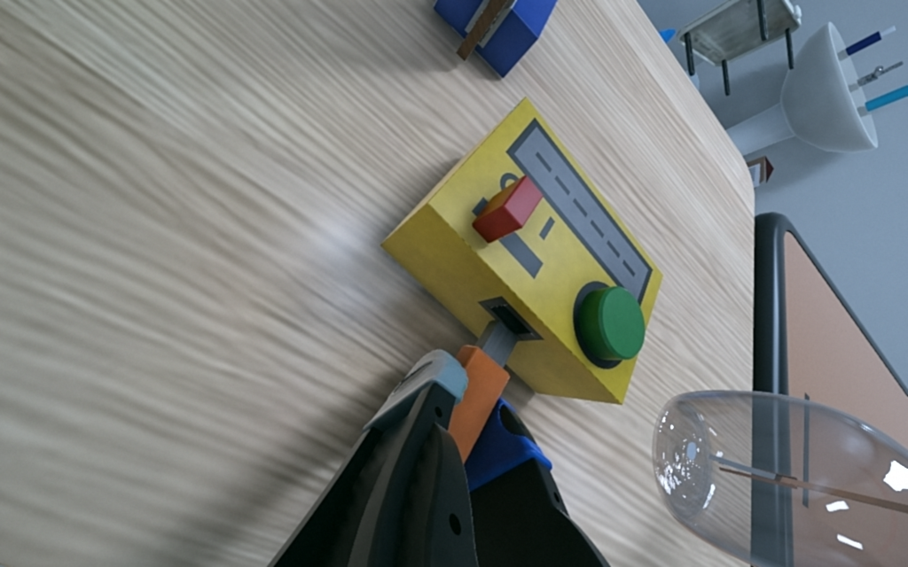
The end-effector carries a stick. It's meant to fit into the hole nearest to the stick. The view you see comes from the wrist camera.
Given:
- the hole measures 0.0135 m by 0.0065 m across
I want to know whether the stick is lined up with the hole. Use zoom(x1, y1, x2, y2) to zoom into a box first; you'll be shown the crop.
zoom(420, 270, 570, 420)
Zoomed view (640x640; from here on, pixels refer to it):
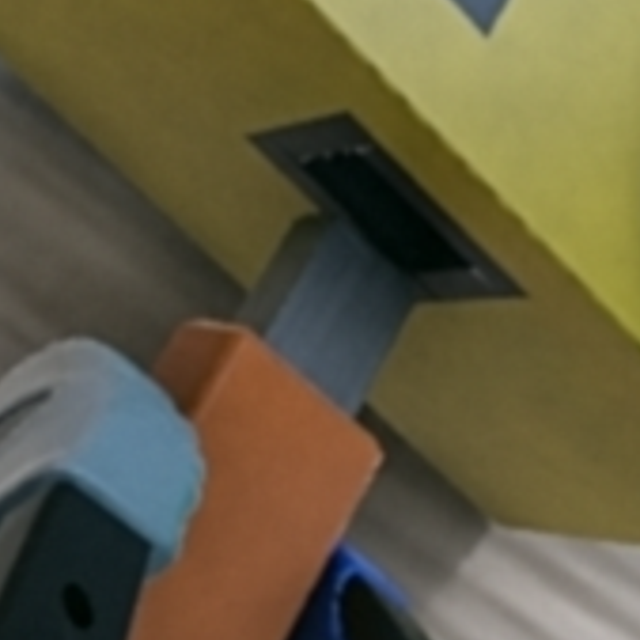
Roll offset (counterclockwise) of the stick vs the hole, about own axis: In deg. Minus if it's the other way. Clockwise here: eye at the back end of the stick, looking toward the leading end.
-4
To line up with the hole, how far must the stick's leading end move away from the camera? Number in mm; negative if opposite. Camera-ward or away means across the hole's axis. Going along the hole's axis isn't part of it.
-6
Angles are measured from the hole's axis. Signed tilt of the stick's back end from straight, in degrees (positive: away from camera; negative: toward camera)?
+6°
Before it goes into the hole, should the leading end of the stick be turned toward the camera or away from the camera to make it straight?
away
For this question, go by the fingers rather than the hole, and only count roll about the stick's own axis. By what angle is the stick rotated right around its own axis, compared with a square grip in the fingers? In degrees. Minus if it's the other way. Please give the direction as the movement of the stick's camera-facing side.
0
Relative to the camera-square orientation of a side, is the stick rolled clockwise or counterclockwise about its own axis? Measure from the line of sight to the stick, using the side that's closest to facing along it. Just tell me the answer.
Clockwise
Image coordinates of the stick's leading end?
(362, 248)
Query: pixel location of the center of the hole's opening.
(383, 214)
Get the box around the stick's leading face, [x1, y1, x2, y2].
[299, 206, 425, 290]
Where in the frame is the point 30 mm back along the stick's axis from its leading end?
(193, 545)
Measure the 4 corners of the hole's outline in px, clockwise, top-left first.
(301, 164), (357, 153), (467, 264), (408, 269)
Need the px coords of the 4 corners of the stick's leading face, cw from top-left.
(299, 206), (337, 207), (425, 290), (384, 286)
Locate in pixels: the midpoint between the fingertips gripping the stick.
(160, 469)
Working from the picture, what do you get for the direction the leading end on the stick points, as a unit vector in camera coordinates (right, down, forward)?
[0.52, -0.76, 0.38]
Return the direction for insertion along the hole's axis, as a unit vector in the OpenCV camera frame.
[0.52, -0.72, 0.47]
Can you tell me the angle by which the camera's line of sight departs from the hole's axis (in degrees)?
62°
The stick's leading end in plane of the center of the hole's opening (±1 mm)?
Yes
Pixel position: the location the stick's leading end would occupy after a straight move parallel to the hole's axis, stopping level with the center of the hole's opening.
(366, 240)
